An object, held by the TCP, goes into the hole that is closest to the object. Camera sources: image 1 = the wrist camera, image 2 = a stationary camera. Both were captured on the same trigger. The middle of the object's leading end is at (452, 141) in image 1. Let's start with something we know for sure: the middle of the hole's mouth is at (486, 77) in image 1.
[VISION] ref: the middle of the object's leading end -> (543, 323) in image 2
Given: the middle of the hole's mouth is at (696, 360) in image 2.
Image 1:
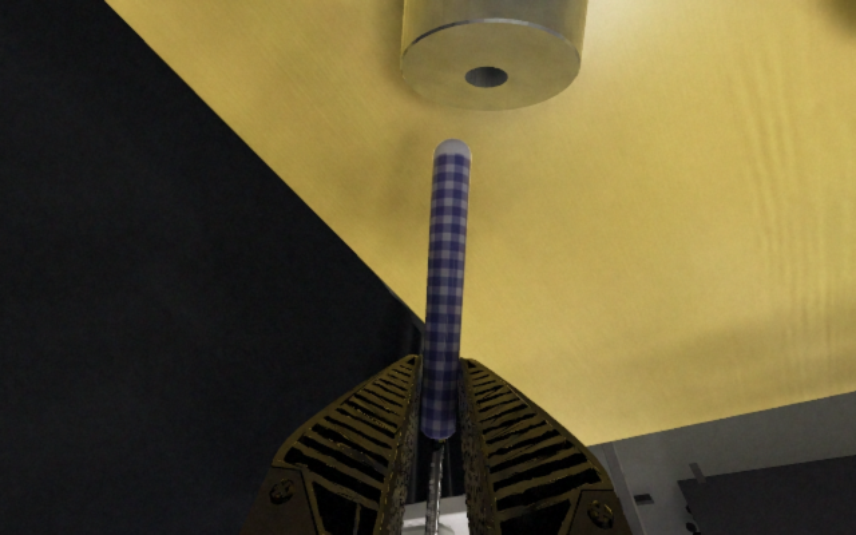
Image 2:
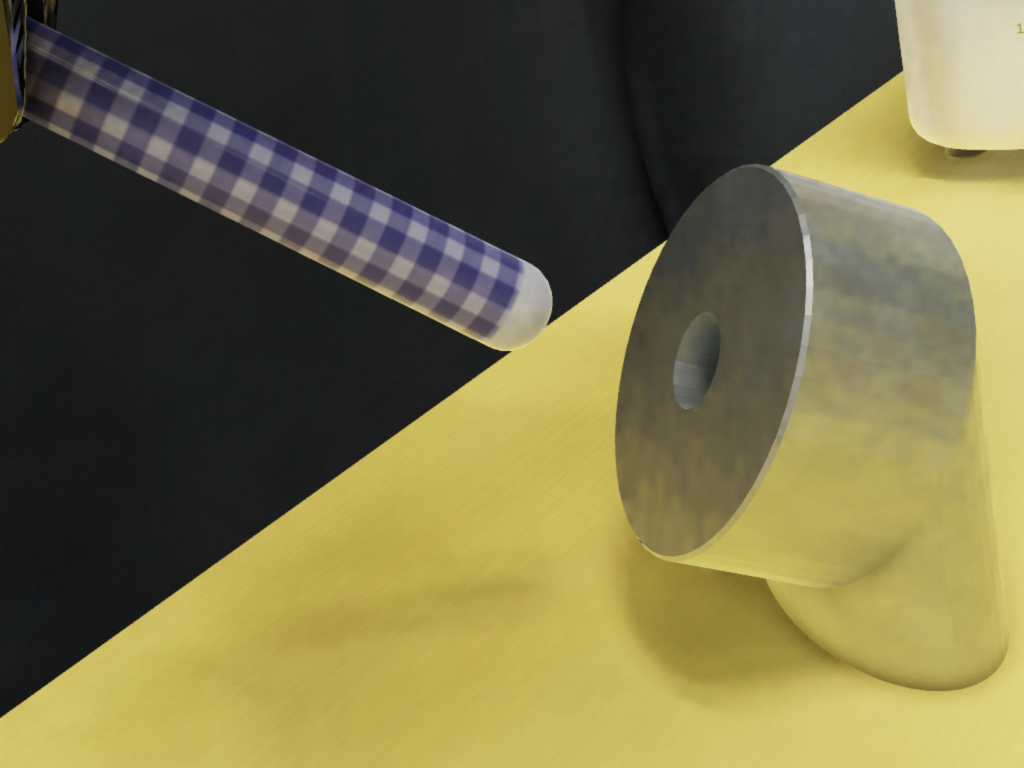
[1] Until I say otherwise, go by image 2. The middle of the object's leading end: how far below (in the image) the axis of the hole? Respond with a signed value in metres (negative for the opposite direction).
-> -0.0002
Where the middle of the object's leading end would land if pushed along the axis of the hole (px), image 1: (458, 79)
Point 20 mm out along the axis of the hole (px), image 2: (569, 330)
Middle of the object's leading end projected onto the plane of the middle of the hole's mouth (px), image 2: (670, 353)
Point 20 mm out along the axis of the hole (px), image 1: (480, 138)
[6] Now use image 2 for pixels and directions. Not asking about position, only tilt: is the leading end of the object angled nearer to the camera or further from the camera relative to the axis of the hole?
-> Further
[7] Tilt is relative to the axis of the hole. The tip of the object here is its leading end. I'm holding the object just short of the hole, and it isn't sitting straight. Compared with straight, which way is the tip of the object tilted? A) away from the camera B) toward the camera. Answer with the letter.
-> A
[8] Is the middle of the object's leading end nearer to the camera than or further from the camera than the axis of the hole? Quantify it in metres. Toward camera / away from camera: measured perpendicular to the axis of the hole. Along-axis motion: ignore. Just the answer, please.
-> Further, 0.0097 m
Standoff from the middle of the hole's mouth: 0.0210 m
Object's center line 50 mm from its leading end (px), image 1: (444, 281)
